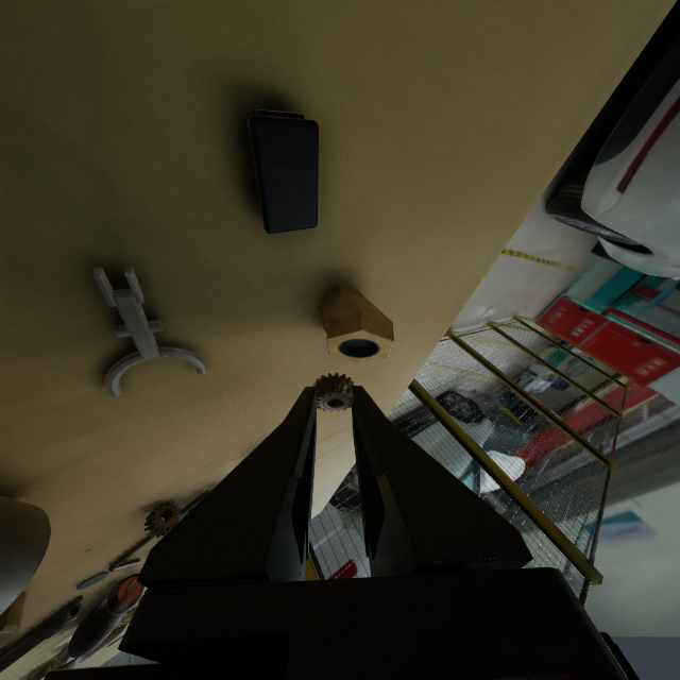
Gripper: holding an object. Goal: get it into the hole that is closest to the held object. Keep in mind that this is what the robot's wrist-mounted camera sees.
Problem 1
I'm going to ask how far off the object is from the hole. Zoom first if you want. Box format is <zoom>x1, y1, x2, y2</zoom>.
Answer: <zoom>250, 320, 400, 470</zoom>
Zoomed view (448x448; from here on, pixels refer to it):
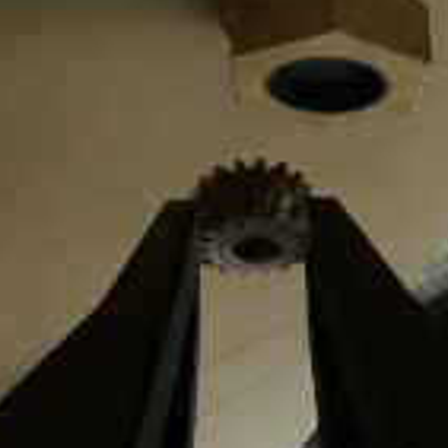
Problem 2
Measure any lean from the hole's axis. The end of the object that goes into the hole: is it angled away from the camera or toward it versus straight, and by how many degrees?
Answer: Away from the camera, 15.5°
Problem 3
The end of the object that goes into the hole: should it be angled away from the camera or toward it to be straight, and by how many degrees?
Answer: Toward the camera, 15.5°
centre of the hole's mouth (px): [327, 87]
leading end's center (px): [251, 193]
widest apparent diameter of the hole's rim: 114 px
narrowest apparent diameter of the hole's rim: 52 px
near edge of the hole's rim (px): [331, 59]
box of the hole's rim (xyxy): [270, 59, 385, 111]
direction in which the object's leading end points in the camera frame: [-0.04, -0.71, 0.70]
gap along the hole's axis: 21.2 mm
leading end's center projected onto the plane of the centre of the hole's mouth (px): [258, 86]
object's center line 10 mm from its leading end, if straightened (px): [247, 250]
